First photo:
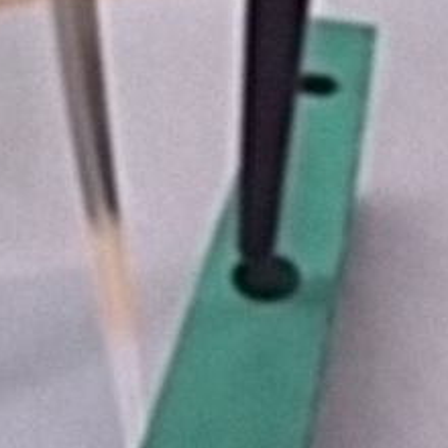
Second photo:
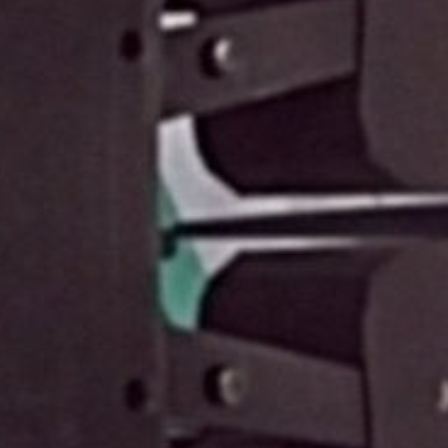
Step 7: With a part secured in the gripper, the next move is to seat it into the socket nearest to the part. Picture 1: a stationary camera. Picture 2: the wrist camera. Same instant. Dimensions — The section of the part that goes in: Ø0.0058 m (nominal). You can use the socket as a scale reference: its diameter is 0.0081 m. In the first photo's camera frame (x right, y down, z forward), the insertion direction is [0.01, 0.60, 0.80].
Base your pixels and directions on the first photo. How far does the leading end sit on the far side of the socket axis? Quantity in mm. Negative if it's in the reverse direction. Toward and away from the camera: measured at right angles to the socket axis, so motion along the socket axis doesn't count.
-2.3
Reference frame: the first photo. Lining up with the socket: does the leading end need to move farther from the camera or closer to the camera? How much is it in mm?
farther, 2.3 mm
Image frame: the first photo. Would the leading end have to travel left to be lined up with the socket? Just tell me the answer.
no
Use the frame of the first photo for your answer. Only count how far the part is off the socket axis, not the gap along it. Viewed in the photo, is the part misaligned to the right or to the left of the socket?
Left
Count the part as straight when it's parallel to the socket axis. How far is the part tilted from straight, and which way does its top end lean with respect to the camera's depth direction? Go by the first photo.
5.8 degrees, top end away from the camera
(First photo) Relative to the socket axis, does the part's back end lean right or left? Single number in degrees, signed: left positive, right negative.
-2.7
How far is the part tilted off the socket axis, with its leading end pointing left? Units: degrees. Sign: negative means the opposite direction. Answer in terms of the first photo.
2.7
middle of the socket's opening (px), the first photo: (266, 276)
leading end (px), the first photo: (254, 259)
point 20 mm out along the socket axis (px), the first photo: (272, 132)
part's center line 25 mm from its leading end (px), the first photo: (274, 40)
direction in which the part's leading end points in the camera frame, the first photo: [-0.05, 0.68, 0.73]
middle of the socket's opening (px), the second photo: (165, 244)
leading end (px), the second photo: (174, 230)
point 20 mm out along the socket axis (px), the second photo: (208, 233)
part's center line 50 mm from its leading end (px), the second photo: (299, 225)
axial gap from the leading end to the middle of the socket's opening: 5.0 mm
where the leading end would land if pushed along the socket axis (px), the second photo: (163, 233)
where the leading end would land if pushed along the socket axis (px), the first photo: (253, 291)
